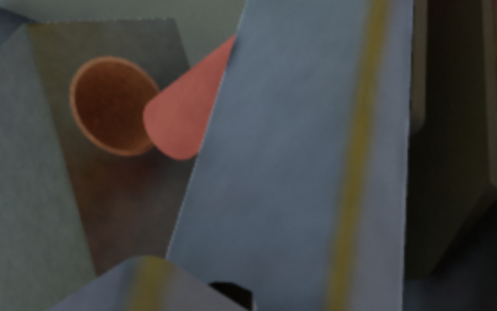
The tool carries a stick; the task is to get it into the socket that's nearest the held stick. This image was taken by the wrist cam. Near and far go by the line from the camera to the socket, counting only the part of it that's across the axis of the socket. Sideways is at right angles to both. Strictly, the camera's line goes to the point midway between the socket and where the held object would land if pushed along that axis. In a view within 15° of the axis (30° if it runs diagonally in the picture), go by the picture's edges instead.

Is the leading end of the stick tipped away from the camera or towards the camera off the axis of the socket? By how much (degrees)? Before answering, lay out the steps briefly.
Leading end at (169, 130)
10 mm back along its center line: (212, 97)
If it were straight, that would be at (204, 104)
The difference has a component of 12.2 px away from the camera
At about 5.11 px/mm, that's 12.2 / 5.11 = 2.4 mm
Its rear end leans asin(2.4 / 10) = 14° that way, so its leading end points towards the camera
So: 14 degrees towards
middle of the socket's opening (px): (119, 105)
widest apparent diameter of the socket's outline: 97 px
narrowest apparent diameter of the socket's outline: 78 px
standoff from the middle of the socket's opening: 5.7 mm
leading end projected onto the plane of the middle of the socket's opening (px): (151, 143)
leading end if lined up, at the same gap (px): (137, 90)
